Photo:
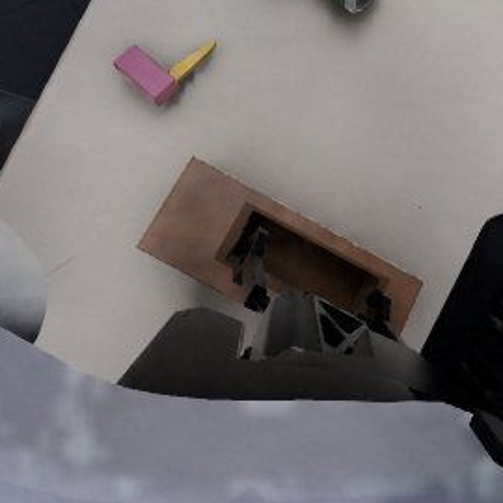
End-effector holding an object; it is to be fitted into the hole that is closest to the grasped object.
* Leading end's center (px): [309, 278]
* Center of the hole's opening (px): [303, 269]
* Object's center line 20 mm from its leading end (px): [317, 295]
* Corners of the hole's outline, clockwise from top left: [253, 209], [380, 278], [355, 330], [224, 260]
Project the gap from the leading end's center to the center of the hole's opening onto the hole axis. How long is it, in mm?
Can't tell exactly when looking along the axis: roughly 0 to 21 mm. A look from the side would help.
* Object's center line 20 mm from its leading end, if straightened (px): [312, 288]
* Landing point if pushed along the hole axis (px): [308, 276]
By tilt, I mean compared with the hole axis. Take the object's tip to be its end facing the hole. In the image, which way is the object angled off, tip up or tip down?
Tip up
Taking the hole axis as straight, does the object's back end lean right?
Yes
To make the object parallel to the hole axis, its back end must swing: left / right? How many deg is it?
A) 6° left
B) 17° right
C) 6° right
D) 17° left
A
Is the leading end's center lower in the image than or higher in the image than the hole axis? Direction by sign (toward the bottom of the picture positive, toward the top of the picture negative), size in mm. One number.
3.0
